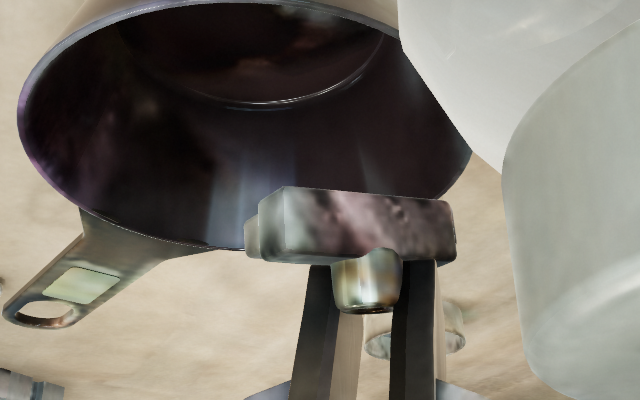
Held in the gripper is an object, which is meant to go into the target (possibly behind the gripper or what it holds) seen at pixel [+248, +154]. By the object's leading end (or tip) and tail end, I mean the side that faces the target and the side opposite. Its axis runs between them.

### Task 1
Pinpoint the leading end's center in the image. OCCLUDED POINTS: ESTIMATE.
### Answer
(342, 209)

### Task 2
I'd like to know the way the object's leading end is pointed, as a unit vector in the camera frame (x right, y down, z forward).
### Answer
[-0.08, -0.96, 0.27]

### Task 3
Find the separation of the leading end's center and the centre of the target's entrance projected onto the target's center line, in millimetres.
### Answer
13.1

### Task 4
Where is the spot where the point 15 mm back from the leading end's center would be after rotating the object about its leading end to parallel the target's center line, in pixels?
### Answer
(345, 281)

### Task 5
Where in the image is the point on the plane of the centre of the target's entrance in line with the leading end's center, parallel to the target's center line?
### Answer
(340, 152)

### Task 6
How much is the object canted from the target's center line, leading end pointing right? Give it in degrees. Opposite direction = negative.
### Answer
-4

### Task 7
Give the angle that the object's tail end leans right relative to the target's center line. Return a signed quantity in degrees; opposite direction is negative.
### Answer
4

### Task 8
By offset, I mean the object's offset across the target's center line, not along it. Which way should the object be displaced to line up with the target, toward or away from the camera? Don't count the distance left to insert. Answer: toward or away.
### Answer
away

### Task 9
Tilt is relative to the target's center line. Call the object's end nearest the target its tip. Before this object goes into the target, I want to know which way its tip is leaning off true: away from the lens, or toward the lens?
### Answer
Toward the lens
